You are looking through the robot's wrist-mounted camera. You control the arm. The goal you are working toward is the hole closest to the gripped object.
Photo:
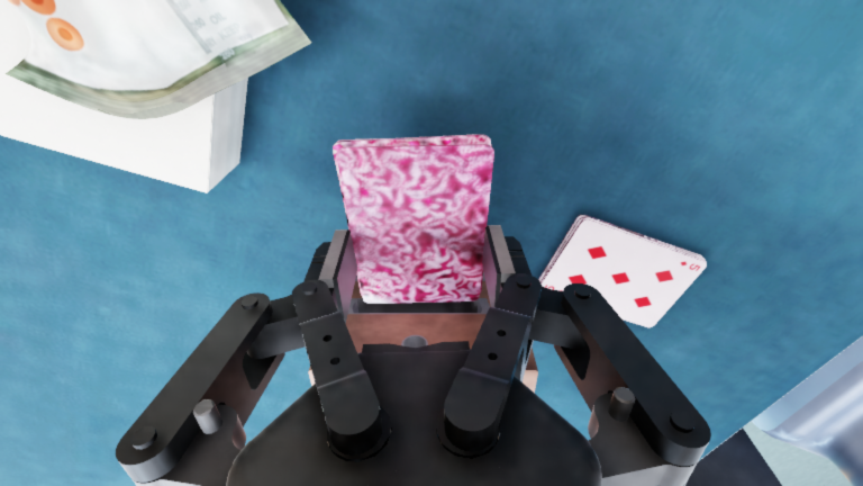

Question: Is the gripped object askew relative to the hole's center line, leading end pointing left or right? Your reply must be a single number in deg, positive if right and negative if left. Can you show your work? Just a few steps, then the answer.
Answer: Leading end at (421, 298)
50 mm back along its center line: (417, 221)
If it were straight, that would be at (419, 209)
The difference has a component of 2.4 px left
At about 2.33 px/mm, that's 2.4 / 2.33 = 1.0 mm
Its back end leans asin(1.0 / 50) = 1° that way, so its leading end points right
Answer: +1
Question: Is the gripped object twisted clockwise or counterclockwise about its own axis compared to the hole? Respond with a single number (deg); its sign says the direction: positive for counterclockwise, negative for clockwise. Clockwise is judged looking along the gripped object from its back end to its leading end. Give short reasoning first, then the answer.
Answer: Across its leading end, its midline runs from (366, 299) to (476, 296)
Matched to the hole, that would run from (366, 298) to (477, 297)
So it's rolled about 2° counterclockwise
Answer: +2
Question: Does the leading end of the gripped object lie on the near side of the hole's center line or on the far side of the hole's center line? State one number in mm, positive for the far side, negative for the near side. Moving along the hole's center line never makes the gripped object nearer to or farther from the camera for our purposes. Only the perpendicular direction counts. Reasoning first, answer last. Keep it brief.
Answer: Leading end at (421, 298), hole at (416, 306)
Gap along the axis ≈ 1.9 mm
Pushed straight in, it lands at (421, 301)
Its miss has a component of 4.7 px to the far side
Scale that way ≈ 1.3 px/mm
Offset = 4.7 / 1.3 = 3.6 mm
Answer: +3.6
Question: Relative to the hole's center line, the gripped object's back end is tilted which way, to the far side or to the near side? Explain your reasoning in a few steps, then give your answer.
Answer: Leading end at (421, 298)
50 mm back along its center line: (417, 221)
If it were straight, that would be at (419, 209)
The difference has a component of 10.6 px to the near side
At about 1.1 px/mm, that's 10.6 / 1.1 = 9.6 mm
Its back end leans asin(9.6 / 50) = 11° that way, so its leading end points to the far side
Answer: near side
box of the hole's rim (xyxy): [352, 299, 482, 313]
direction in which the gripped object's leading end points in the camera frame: [0.02, 0.73, 0.68]
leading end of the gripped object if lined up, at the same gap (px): (416, 303)
